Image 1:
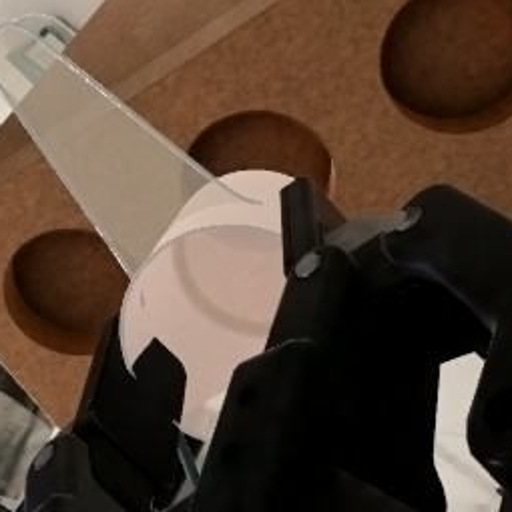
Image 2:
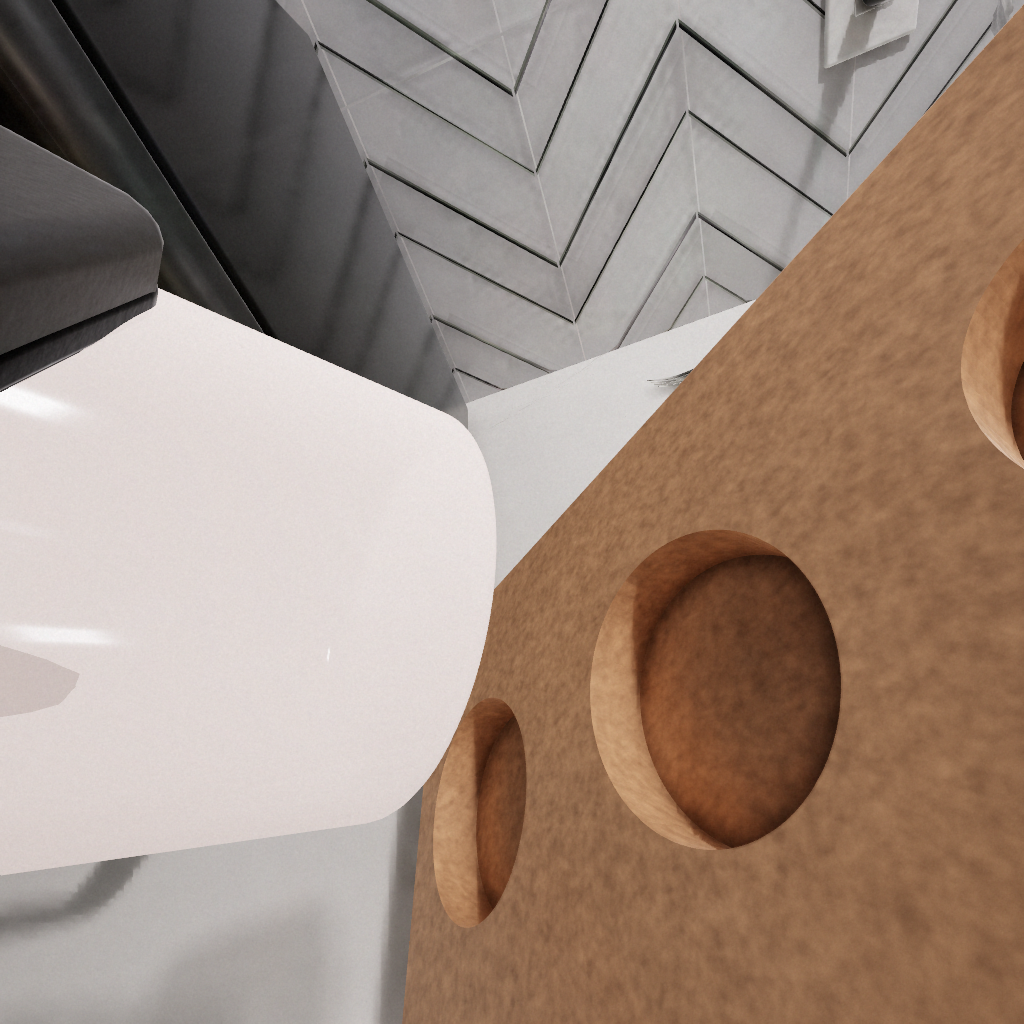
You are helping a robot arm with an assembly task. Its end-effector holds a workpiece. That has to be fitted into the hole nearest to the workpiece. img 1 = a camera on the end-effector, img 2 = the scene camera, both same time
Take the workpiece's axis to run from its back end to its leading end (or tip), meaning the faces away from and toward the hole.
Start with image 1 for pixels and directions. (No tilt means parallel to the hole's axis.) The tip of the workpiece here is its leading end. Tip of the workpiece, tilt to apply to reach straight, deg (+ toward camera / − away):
8°
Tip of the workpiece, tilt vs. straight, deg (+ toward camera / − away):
-8°
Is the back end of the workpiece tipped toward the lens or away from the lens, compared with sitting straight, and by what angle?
Toward the lens, 8°
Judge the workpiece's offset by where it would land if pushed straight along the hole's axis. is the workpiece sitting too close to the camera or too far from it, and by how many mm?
too close to the camera, 2 mm
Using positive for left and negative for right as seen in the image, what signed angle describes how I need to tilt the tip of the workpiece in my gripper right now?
6°
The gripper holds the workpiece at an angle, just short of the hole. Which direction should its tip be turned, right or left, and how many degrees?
Left, 6 degrees
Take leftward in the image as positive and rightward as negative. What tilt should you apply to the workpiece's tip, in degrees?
6°
